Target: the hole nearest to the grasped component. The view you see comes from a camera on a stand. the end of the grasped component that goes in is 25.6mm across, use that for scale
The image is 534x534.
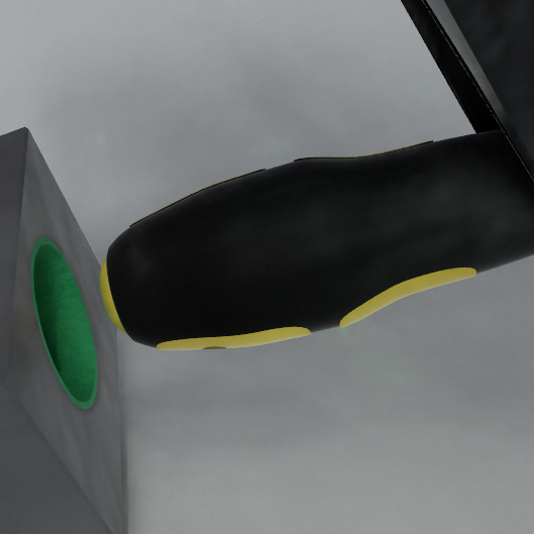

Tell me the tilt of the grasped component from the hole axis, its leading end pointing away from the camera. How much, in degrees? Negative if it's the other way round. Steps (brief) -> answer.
Leading end at x=104, y=298
50 mm back along its center line: x=439, y=212
If it were straight, that would be at x=438, y=208
The difference has a component of 0.3 px away from the camera
At about 0.94 px/mm, that's 0.3 / 0.94 = 0.3 mm
Its rear end leans asin(0.3 / 50) = 0° that way
Answer: 0
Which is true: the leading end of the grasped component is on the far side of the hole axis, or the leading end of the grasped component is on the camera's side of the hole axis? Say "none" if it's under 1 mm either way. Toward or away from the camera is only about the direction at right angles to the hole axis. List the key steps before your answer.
Leading end at x=104, y=298, hole at x=66, y=322
Gap along the axis ≈ 7.9 mm
Pushed straight in, it lands at x=60, y=310
Its miss has a component of 2.6 px towards the camera
Scale that way ≈ 1.71 px/mm
Offset = 2.6 / 1.71 = 1.5 mm
Answer: Camera's side
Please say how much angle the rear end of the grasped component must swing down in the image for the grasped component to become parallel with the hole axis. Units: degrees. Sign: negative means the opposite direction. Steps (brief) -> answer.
Leading end at x=104, y=298
50 mm back along its center line: x=439, y=212
If it were straight, that would be at x=438, y=208
The difference has a component of 4.0 px down in the image
At about 7.03 px/mm, that's 4.0 / 7.03 = 0.6 mm
Its rear end leans asin(0.6 / 50) = 1° that way, so its leading end points up in the image
Answer: -1
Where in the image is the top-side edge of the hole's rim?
x=44, y=244
